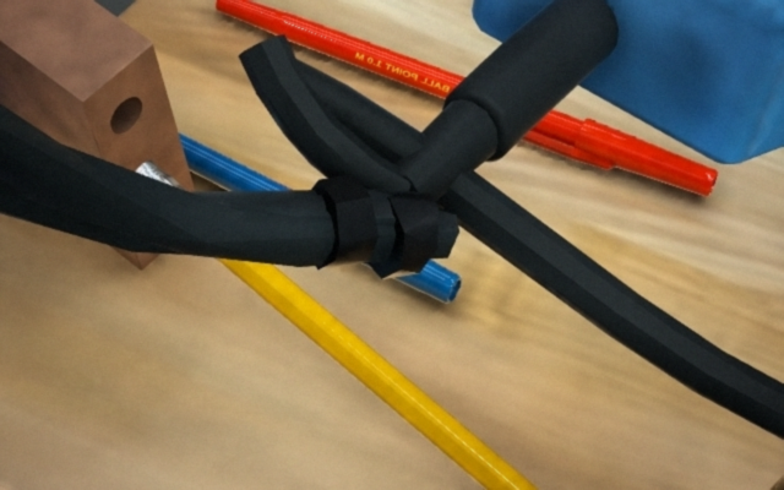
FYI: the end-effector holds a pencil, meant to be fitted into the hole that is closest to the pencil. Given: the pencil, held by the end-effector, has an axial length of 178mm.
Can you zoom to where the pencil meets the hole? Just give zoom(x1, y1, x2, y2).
zoom(20, 80, 180, 240)
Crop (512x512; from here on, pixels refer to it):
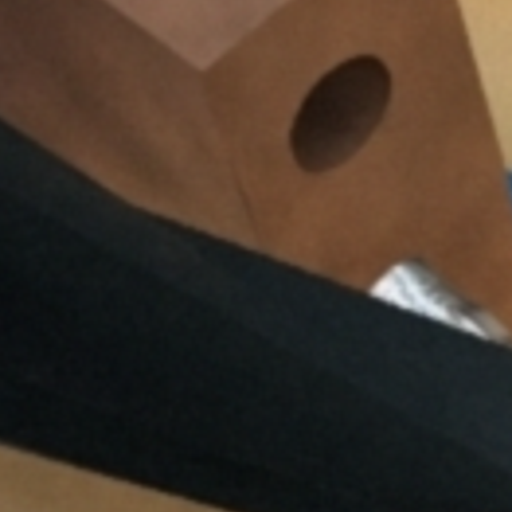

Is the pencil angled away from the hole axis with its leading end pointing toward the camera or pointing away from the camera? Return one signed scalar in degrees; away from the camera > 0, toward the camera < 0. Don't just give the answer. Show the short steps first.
If it were straight, the pencil would be seen about 57° from end-on
It's seen about 69° from end-on
Its back end leans 69 - 57 = 12° away from the camera, so its leading end points toward the camera
Final answer: -12

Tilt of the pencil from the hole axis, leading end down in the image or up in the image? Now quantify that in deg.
up, 3 degrees

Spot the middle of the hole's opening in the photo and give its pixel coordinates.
(340, 114)

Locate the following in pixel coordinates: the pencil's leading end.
(387, 301)

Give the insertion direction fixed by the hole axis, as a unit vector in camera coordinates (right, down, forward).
[-0.73, -0.53, 0.43]

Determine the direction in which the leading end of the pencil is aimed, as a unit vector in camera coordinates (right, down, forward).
[-0.75, -0.62, 0.24]

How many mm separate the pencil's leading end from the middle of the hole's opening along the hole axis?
11.8 mm

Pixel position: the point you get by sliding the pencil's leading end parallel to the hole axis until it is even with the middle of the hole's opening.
(274, 216)
